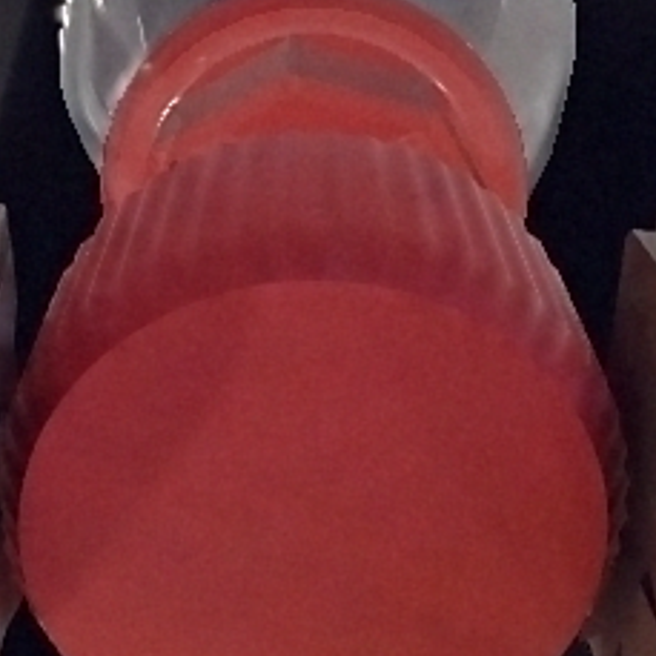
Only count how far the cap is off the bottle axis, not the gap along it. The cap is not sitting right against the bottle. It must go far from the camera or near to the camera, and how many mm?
Near to the camera, by 3.1 mm.
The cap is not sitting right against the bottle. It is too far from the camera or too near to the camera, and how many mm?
Too far from the camera, by 3.1 mm.
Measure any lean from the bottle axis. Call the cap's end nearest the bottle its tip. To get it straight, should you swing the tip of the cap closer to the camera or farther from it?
farther
